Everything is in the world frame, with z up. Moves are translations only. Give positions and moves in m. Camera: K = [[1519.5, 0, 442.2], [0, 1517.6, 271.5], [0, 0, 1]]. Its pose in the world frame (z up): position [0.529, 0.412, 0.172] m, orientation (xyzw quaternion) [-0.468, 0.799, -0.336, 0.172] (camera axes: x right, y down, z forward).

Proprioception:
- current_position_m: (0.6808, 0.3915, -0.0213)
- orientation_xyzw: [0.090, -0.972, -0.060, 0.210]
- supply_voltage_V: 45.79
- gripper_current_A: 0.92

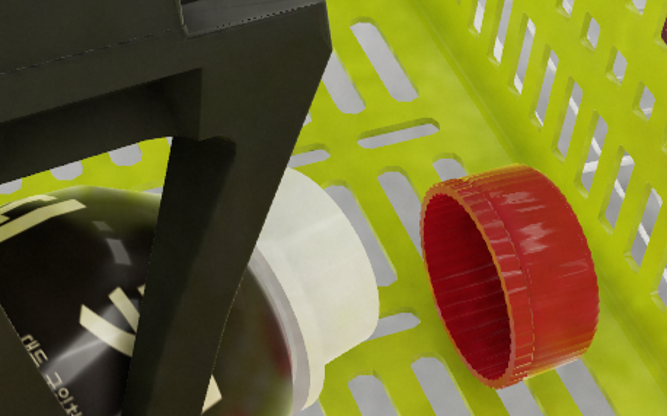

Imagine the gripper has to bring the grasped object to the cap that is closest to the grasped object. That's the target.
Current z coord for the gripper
-0.0213 m
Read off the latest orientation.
[0.090, -0.972, -0.060, 0.210]
